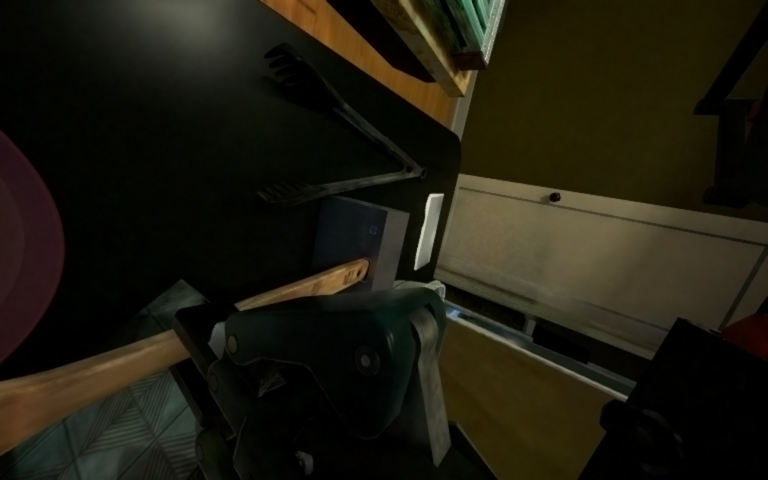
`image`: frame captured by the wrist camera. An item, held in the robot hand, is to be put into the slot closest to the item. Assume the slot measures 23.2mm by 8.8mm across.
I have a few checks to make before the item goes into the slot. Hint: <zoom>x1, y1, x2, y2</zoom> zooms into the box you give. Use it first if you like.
<zoom>290, 210, 390, 310</zoom>
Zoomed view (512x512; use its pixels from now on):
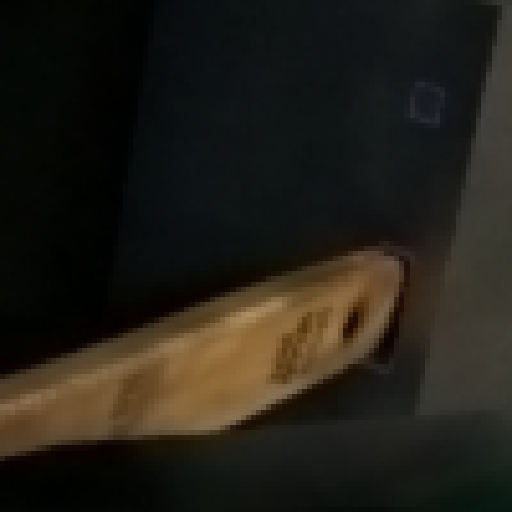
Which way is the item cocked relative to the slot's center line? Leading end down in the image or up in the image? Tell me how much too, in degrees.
5° up
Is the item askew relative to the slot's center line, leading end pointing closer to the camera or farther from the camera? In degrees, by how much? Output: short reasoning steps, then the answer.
If it were straight, the item would be seen about 38° from end-on
It's seen about 28° from end-on
Its tail end leans 38 - 28 = 10° closer to the camera, so its leading end points farther from the camera
Answer: 10° farther
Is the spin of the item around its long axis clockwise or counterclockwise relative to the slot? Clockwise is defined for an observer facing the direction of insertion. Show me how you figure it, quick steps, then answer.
Across its leading end, its midline runs from [373, 324] to [392, 265]
Matched to the slot, that would run from [376, 325] to [389, 264]
So it's rolled about 6° clockwise
Answer: Clockwise
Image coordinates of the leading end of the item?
[383, 295]
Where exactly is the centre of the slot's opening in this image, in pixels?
[384, 308]
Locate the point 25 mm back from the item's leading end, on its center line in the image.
[324, 320]
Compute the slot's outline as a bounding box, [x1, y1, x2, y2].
[356, 246, 412, 369]
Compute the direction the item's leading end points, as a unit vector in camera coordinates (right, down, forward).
[0.36, -0.09, 0.93]
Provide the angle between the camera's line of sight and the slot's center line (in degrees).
38
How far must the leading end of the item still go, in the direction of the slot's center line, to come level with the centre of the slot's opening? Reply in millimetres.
1.1 mm
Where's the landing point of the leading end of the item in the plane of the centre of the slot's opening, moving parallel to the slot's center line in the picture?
[386, 294]
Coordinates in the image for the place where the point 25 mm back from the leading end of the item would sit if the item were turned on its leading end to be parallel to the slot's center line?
[300, 313]
